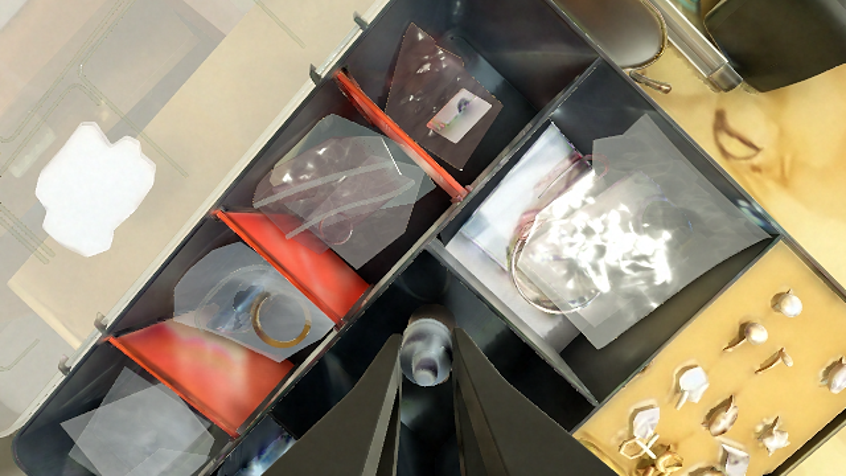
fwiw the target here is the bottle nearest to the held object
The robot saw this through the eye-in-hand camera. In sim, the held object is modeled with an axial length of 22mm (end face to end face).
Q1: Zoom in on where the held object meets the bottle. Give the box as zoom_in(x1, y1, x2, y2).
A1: zoom_in(330, 280, 470, 420)
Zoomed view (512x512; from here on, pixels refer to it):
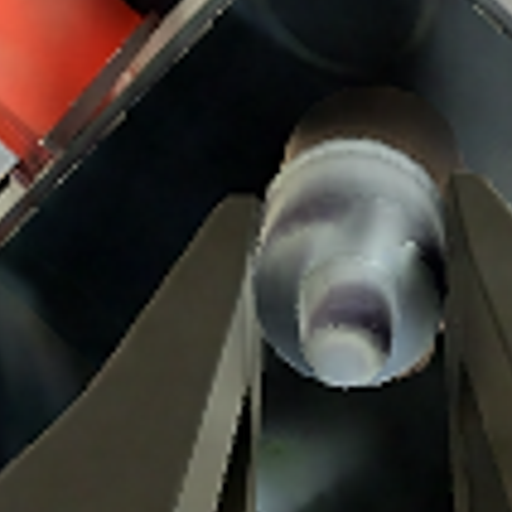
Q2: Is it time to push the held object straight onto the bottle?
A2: No. Move the held object 1.9 mm to the right and 9.2 mm further from the camera. Then guide it straight on.
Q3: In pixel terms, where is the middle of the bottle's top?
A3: [373, 318]
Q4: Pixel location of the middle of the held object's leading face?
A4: [355, 230]
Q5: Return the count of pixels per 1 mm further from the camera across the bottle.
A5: 10.7
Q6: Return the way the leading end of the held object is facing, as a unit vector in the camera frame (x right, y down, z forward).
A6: [0.04, -0.09, 1.00]
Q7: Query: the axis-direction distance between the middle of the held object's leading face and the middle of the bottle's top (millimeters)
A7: 2.6 mm
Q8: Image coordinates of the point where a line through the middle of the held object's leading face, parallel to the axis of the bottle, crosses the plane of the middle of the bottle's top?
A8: [356, 218]
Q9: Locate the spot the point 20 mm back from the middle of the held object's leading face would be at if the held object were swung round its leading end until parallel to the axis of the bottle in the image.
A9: [348, 340]
